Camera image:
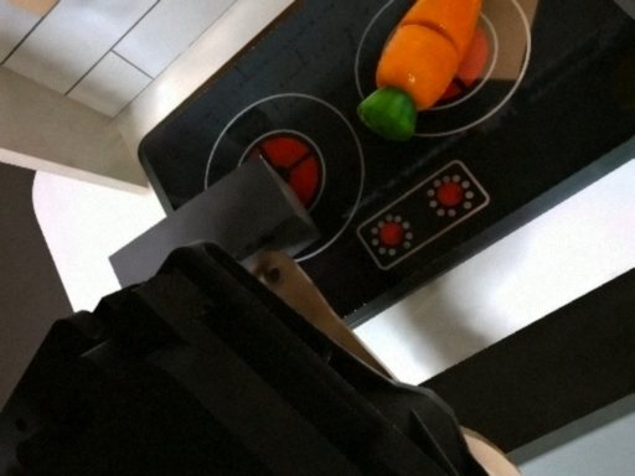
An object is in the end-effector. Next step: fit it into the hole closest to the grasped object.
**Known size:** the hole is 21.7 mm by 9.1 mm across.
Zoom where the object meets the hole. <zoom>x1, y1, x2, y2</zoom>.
<zoom>150, 190, 370, 410</zoom>
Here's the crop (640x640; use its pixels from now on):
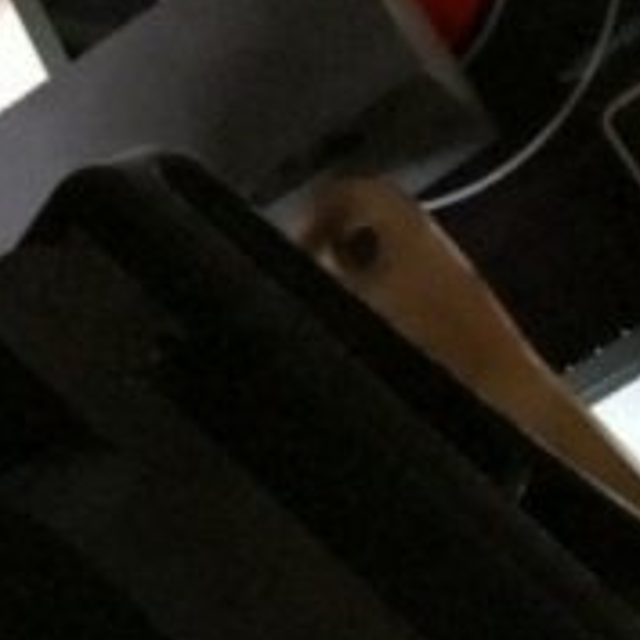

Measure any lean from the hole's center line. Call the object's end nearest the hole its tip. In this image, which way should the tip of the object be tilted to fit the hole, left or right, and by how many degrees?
Right, 12 degrees

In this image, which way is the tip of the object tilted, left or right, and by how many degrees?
Left, 12 degrees

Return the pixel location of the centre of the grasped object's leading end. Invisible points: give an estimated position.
(319, 198)

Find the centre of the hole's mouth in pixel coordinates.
(303, 172)

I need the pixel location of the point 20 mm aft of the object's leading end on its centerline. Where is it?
(406, 294)

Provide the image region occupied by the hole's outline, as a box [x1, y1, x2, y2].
[233, 129, 370, 212]

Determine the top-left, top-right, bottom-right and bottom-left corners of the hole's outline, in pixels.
(233, 207), (351, 129), (370, 138), (258, 212)

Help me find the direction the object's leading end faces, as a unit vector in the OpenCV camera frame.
[-0.68, -0.70, 0.22]

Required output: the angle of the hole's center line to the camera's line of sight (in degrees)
72

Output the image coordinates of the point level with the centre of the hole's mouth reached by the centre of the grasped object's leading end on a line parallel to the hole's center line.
(303, 171)

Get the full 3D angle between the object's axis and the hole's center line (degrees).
12
